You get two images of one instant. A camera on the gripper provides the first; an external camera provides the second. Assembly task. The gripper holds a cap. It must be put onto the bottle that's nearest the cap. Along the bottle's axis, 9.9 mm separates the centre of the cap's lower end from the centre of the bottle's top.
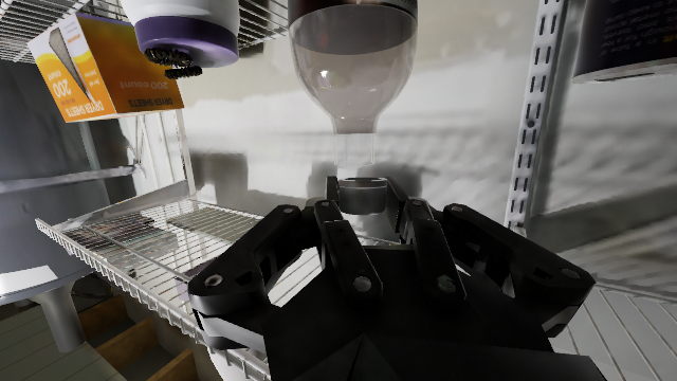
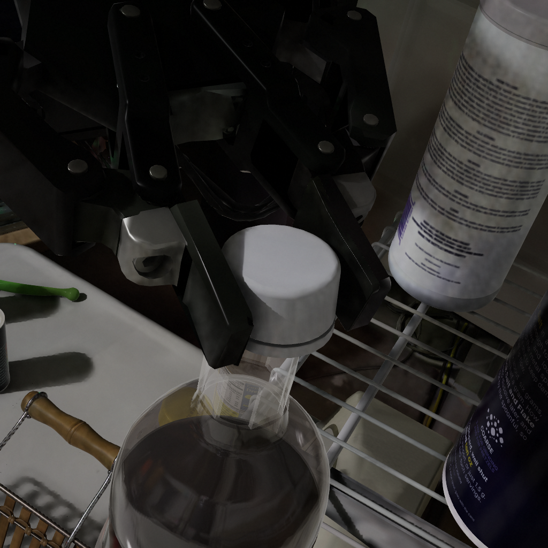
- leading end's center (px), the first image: (362, 178)
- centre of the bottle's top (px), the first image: (354, 163)
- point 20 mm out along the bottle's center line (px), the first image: (354, 194)
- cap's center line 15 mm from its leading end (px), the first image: (362, 202)
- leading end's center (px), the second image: (274, 318)
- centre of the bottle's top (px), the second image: (253, 350)
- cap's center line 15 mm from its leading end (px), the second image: (280, 272)
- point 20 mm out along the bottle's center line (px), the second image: (266, 298)
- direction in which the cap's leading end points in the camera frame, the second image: [-0.10, 0.80, 0.59]
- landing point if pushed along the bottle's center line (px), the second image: (268, 343)
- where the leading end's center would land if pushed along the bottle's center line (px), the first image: (362, 163)
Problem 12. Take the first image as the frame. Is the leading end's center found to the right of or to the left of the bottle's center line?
right
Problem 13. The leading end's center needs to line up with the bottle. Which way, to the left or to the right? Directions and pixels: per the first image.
left
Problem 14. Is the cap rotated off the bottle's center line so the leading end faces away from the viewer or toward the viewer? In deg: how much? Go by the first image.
7 degrees away
